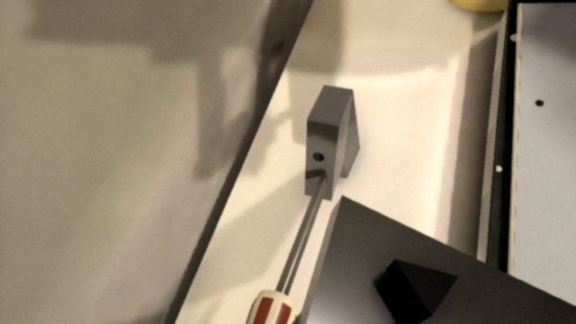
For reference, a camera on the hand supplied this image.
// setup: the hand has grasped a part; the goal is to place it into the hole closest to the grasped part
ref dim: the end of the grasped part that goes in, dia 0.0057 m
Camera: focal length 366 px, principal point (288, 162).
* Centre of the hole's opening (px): (318, 157)
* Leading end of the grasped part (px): (326, 173)
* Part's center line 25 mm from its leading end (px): (314, 205)
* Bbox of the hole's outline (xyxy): [312, 152, 324, 161]
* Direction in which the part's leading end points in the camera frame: [0.32, -0.62, 0.72]
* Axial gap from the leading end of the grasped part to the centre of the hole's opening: 2.0 mm
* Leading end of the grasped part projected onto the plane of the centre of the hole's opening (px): (327, 170)
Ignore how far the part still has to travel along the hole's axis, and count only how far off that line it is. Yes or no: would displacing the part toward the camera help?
Yes
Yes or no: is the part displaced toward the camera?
No
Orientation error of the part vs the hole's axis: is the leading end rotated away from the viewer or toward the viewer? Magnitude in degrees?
1° away
